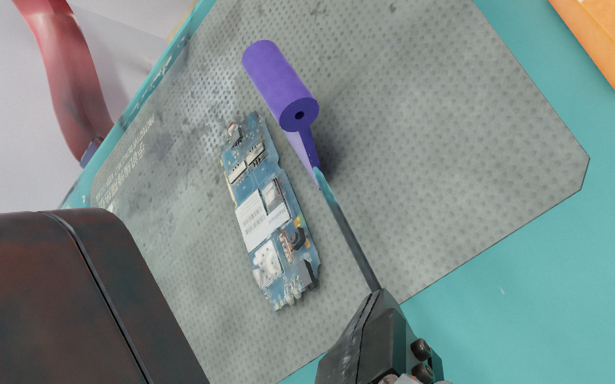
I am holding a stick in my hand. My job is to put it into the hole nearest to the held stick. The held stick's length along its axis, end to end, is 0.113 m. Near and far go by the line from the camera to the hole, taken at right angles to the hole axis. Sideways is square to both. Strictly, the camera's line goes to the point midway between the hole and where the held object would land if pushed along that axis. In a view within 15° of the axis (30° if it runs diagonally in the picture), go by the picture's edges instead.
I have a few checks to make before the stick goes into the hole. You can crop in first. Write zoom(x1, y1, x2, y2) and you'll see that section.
zoom(220, 100, 380, 260)
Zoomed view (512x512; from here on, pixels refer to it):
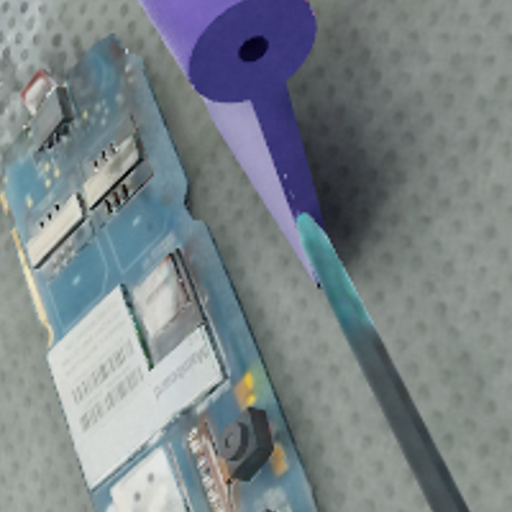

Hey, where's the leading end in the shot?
(302, 218)

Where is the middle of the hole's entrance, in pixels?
(253, 49)

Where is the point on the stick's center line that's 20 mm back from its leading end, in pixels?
(360, 333)

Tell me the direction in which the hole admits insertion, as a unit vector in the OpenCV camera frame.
[-0.43, -0.71, 0.55]

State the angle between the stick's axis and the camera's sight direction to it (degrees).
50.8°

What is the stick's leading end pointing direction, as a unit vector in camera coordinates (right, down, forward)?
[-0.34, -0.72, 0.61]

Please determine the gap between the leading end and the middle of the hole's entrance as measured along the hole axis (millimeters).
26.8 mm

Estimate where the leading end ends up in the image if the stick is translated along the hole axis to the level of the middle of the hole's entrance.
(215, 83)

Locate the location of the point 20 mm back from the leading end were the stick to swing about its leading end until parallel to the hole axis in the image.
(375, 332)

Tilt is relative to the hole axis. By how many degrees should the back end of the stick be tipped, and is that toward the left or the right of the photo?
4.5°, toward the right.

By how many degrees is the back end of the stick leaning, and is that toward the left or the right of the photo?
4.5°, toward the left.

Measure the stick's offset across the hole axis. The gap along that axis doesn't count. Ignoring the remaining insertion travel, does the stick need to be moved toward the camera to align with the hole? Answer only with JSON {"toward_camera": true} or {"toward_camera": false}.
{"toward_camera": true}

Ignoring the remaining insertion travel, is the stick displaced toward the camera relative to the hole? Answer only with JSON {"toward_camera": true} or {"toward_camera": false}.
{"toward_camera": false}

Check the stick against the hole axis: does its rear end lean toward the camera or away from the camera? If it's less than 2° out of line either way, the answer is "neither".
toward

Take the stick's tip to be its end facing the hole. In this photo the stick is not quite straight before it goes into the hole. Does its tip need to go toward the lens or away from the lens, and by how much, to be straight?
Toward the lens, 4.3°
